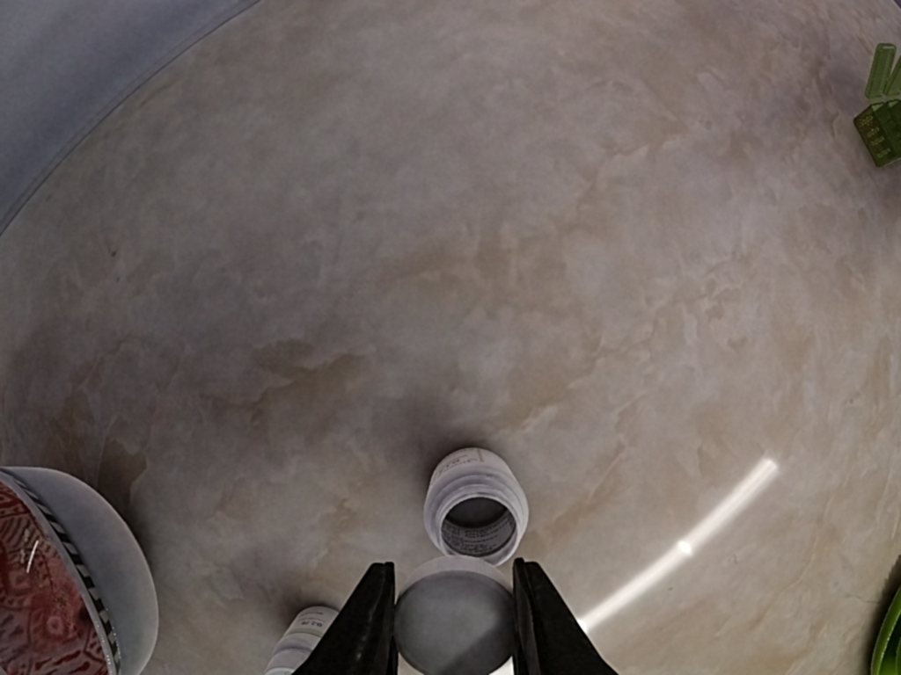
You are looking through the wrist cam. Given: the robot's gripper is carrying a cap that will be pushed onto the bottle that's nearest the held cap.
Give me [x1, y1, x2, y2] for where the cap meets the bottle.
[360, 425, 610, 675]
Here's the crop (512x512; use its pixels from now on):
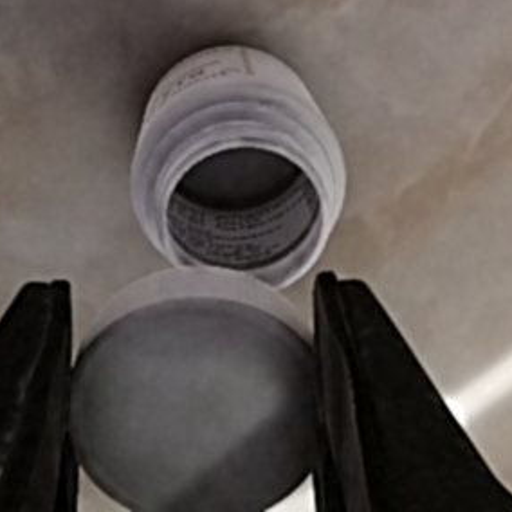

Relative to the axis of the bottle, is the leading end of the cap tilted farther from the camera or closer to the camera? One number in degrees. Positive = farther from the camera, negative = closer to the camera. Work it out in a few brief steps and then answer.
Leading end at (198, 377)
10 mm back along its center line: (198, 409)
If it were straight, that would be at (198, 419)
The difference has a component of 9.4 px closer to the camera
At about 7.5 px/mm, that's 9.4 / 7.5 = 1.3 mm
Its rear end leans asin(1.3 / 10) = 7° that way, so its leading end points farther from the camera
=> 7

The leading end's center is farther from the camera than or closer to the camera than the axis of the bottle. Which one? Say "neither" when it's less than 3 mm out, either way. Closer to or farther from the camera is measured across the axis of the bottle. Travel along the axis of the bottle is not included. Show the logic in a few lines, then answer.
Leading end at (198, 377), bottle at (244, 220)
Gap along the axis ≈ 24.8 mm
Pushed straight on, it lands at (198, 296)
Its miss has a component of 72.7 px farther from the camera
Scale that way ≈ 6.4 px/mm
Offset = 72.7 / 6.4 = 11.4 mm
=> Farther

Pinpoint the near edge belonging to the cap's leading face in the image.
(190, 265)

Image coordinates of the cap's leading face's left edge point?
(76, 381)

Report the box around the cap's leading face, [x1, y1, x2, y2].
[76, 265, 321, 480]

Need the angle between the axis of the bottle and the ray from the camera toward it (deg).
19

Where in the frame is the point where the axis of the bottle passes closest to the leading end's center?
(254, 289)
